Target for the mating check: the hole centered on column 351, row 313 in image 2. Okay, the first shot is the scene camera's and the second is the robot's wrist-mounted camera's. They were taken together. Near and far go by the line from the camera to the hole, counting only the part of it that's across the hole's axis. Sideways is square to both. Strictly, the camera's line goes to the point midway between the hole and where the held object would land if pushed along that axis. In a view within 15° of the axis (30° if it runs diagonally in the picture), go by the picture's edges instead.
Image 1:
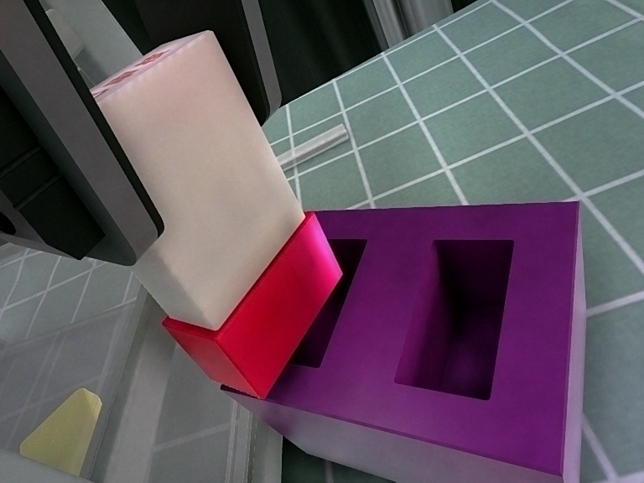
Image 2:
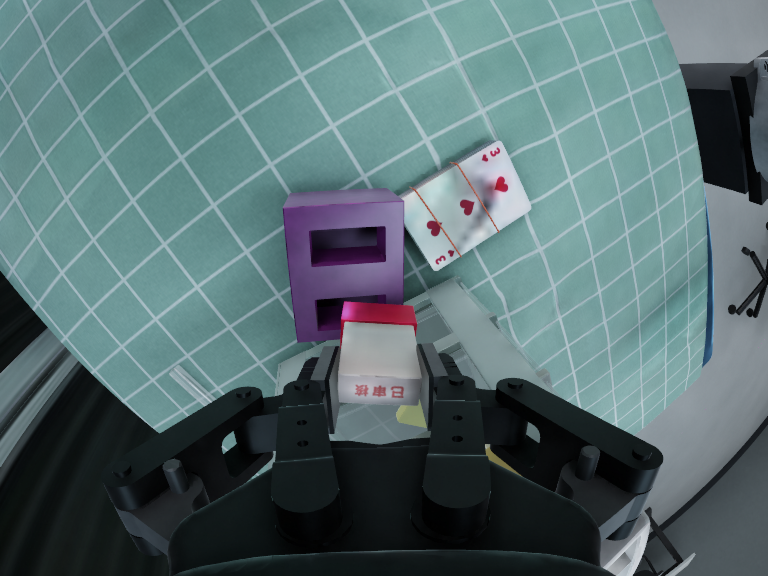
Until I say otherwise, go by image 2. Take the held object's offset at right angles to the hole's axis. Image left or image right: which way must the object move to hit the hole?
Image left

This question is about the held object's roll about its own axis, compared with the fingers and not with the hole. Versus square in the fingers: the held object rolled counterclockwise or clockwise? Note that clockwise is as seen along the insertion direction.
Clockwise

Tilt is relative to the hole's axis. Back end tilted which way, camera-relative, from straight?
Toward the camera.

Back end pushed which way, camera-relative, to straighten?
Away from the camera.

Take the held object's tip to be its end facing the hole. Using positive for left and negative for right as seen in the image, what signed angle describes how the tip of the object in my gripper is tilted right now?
-8°

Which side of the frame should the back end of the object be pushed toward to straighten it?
Right

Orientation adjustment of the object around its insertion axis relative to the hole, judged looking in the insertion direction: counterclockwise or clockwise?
counterclockwise

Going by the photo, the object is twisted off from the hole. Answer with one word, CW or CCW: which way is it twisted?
CW
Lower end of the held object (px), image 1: (280, 324)
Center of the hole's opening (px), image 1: (314, 295)
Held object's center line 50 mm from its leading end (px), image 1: (168, 150)
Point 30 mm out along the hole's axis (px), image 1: (258, 223)
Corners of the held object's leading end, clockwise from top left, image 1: (292, 266), (344, 274), (264, 401), (209, 379)
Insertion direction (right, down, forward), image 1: [0.42, 0.63, 0.65]
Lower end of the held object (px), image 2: (377, 317)
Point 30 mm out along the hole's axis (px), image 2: (357, 340)
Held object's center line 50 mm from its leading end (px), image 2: (378, 371)
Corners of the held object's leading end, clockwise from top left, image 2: (343, 301), (413, 305), (409, 333), (342, 329)
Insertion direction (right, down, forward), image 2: [-0.17, -0.39, 0.91]
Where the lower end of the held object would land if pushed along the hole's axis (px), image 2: (375, 311)
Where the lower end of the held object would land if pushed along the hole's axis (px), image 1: (294, 340)
